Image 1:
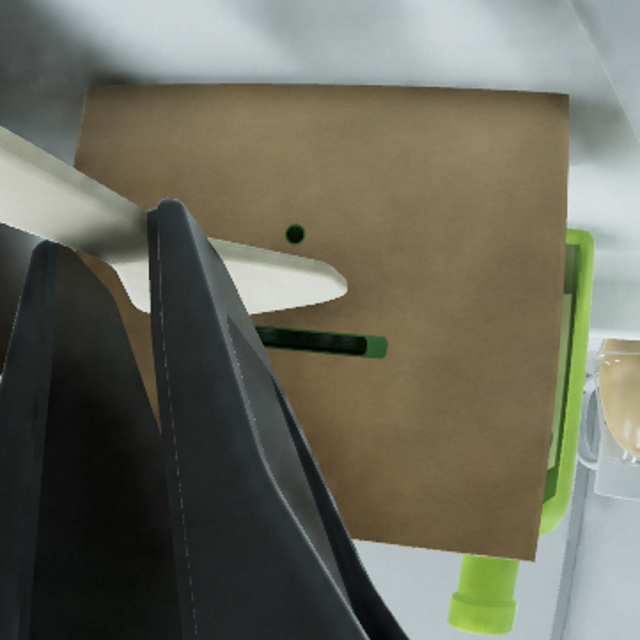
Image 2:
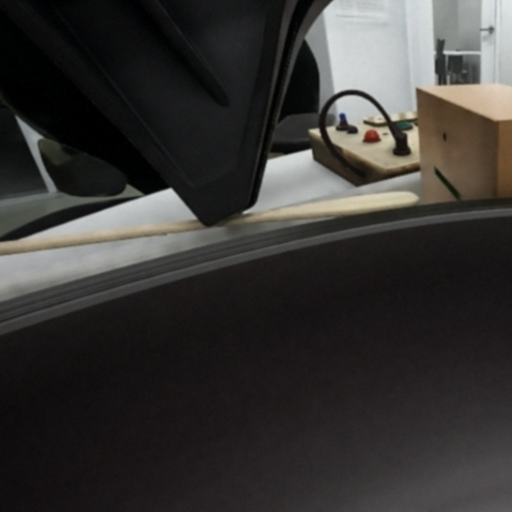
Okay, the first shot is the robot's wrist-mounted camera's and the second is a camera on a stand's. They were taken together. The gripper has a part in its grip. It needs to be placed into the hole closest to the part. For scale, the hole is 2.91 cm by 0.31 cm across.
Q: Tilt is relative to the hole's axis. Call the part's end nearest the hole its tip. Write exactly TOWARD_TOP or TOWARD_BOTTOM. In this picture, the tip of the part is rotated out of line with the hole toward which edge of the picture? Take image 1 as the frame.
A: TOWARD_TOP

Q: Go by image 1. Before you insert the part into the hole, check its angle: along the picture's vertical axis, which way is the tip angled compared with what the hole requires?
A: Up

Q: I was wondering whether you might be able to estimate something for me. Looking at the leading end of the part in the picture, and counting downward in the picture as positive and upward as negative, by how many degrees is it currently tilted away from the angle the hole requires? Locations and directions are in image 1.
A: -2°

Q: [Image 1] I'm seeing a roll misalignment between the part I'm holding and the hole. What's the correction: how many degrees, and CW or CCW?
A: 13° CW

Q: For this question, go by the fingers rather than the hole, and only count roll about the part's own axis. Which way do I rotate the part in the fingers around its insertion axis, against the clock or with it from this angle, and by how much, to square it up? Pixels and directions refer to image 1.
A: Against the clock, 7°

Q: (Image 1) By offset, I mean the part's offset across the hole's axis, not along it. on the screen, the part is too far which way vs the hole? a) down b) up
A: b
